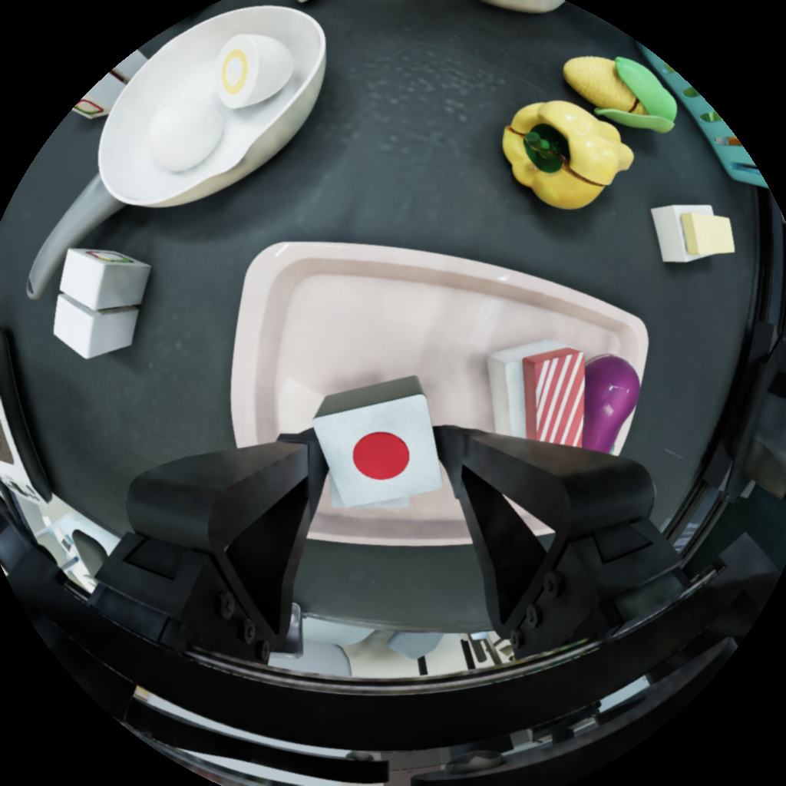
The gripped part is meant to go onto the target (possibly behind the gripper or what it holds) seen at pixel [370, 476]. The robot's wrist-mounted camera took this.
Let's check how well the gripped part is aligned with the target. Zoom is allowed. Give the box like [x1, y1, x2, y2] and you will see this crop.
[250, 240, 580, 570]
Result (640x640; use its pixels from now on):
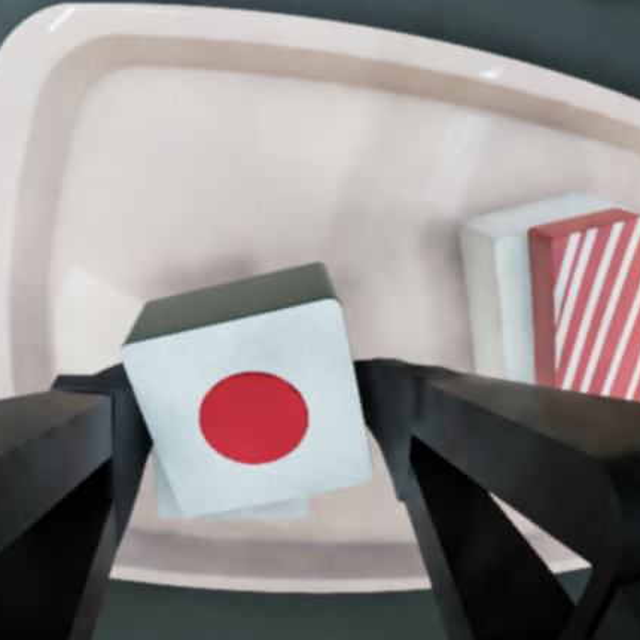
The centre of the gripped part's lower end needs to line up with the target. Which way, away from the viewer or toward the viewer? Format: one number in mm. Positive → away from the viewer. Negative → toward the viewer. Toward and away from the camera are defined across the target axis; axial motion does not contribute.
24
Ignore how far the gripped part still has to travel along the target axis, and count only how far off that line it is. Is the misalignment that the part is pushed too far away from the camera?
No
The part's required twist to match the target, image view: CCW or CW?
CW
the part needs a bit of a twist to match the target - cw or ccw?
cw
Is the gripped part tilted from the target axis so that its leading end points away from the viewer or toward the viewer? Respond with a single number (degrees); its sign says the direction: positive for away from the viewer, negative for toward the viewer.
-1
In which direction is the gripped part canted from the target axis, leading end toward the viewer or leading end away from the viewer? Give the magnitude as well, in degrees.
toward, 1 degree
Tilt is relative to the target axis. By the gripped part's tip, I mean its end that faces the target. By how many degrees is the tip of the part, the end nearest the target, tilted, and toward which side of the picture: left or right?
3° to the right
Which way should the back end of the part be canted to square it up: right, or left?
It should be canted right.
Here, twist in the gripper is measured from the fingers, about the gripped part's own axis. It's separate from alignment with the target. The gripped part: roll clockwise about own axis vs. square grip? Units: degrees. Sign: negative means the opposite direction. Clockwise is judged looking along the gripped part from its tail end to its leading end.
-13
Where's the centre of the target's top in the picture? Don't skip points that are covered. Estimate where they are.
(233, 458)
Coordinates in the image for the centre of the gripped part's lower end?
(254, 365)
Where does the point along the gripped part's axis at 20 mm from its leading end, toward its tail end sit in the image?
(253, 416)
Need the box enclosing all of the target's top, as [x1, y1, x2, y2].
[146, 383, 321, 519]
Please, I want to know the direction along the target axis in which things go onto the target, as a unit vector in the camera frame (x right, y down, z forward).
[-0.08, -0.31, 0.95]
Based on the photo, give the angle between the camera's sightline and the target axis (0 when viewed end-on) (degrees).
34 degrees
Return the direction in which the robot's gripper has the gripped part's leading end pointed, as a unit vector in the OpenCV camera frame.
[-0.03, -0.33, 0.94]
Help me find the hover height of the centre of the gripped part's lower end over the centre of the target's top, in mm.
3 mm
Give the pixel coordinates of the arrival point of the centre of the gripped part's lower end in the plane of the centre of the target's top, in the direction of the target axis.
(253, 359)
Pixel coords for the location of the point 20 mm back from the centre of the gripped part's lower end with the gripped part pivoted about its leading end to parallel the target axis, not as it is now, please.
(259, 414)
